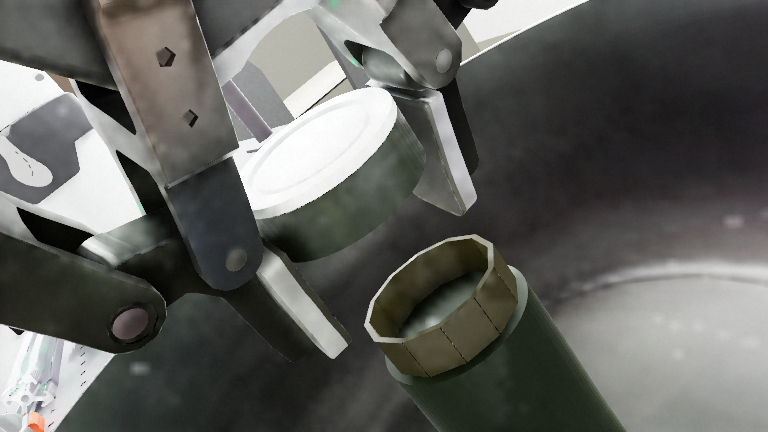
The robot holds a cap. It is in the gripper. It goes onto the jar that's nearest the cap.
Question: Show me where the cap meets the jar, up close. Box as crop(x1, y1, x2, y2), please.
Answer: crop(200, 60, 550, 410)
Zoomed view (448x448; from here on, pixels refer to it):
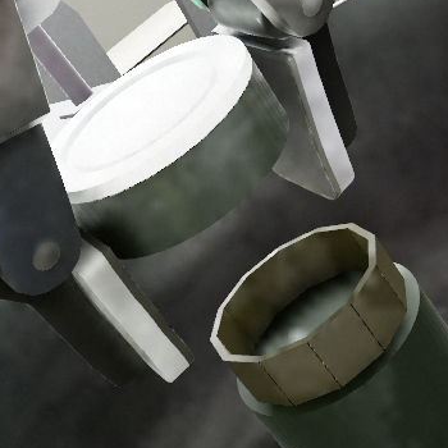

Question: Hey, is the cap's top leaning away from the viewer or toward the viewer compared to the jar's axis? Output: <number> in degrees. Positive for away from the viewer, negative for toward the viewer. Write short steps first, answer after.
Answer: Bottom at (187, 174)
10 mm back along its center line: (155, 130)
If it were straight, that would be at (152, 129)
The difference has a component of 1.7 px toward the viewer
At about 1.24 px/mm, that's 1.7 / 1.24 = 1.4 mm
Its top leans asin(1.4 / 10) = 8° that way, so its bottom points away from the viewer
Answer: -8

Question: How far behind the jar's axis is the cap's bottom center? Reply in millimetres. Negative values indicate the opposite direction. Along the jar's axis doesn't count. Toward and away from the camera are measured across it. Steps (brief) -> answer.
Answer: Bottom at (187, 174), jar at (290, 288)
Gap along the axis ≈ 28.8 mm
Pushed straight on, it lands at (279, 292)
Its miss has a component of 3.0 px away from the viewer
Scale that way ≈ 2.54 px/mm
Offset = 3.0 / 2.54 = 1.2 mm
Answer: 1.2

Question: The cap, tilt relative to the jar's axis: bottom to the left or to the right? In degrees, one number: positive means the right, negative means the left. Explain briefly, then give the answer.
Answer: Bottom at (187, 174)
10 mm back along its center line: (155, 130)
If it were straight, that would be at (152, 129)
The difference has a component of 1.2 px to the right
At about 5.99 px/mm, that's 1.2 / 5.99 = 0.2 mm
Its top leans asin(0.2 / 10) = 1° that way, so its bottom points to the left
Answer: -1
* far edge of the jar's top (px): (264, 255)
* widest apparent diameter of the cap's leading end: 231 px
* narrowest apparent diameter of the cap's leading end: 96 px
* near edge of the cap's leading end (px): (220, 219)
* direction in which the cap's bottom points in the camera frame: [0.52, 0.72, 0.47]
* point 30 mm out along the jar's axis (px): (195, 163)
